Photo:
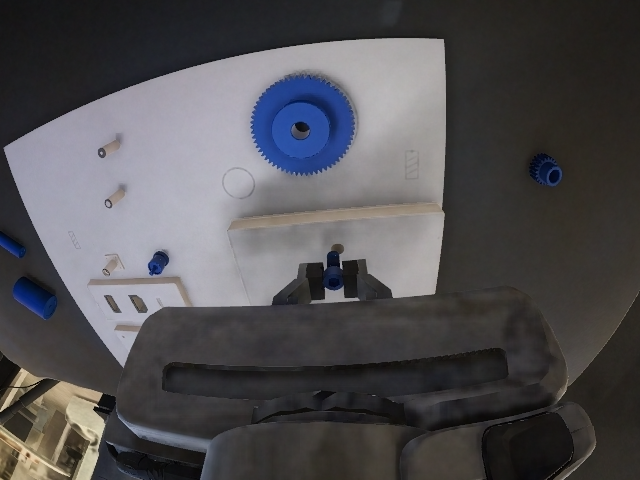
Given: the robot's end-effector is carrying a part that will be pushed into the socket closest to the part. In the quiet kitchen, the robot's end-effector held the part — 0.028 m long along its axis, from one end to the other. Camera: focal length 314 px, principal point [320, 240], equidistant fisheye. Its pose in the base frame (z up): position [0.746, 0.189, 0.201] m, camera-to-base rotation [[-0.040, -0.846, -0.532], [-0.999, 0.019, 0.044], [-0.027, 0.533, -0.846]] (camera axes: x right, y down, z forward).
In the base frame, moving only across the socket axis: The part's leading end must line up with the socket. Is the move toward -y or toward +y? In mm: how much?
-y, 3.1 mm
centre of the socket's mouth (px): [337, 249]

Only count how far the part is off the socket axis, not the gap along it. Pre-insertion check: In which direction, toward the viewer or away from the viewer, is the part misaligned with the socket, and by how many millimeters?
Toward the viewer, 1.7 mm

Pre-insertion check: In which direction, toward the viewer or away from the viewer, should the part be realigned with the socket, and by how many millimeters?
Away from the viewer, 1.7 mm
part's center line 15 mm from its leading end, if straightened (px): [333, 269]

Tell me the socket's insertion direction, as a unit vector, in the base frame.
[0.00, 0.00, -1.00]
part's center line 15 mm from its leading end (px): [333, 269]

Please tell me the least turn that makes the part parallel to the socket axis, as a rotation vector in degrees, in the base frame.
[1, 0, 0]
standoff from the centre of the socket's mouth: 9.7 mm
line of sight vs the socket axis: 34 degrees
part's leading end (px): [333, 255]
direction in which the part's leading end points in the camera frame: [0.04, -0.54, 0.84]

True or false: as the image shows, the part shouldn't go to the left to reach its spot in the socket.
True
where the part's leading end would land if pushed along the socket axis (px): [333, 247]

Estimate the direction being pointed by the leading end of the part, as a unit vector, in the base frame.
[0.00, -0.01, -1.00]
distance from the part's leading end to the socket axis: 3.6 mm
